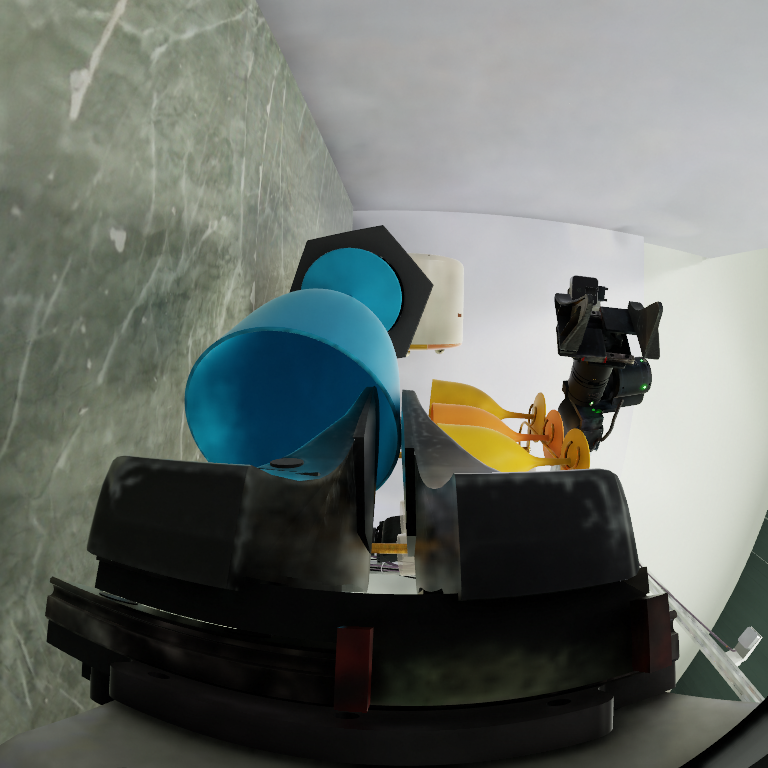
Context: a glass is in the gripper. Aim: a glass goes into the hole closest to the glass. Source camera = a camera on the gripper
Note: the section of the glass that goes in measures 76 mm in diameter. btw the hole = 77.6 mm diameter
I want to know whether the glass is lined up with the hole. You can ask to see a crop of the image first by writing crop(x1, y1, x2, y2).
crop(170, 90, 560, 480)
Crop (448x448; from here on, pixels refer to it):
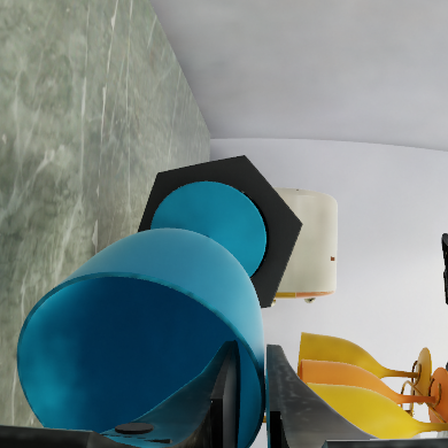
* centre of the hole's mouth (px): (213, 238)
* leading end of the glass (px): (207, 238)
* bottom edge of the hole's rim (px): (214, 293)
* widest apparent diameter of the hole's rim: 110 px
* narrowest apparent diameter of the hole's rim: 109 px
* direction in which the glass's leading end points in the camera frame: [0.07, -0.50, 0.86]
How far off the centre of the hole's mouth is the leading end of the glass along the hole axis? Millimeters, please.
Hard to tell from nearly end-on: probably 11 to 42 mm. A look from the side would help.
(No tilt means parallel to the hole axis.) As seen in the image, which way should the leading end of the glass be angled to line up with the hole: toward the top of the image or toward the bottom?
bottom
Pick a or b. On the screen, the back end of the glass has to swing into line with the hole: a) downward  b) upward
b
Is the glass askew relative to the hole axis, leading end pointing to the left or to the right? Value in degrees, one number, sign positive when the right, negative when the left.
0
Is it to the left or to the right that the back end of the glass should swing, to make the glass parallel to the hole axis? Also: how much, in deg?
0°
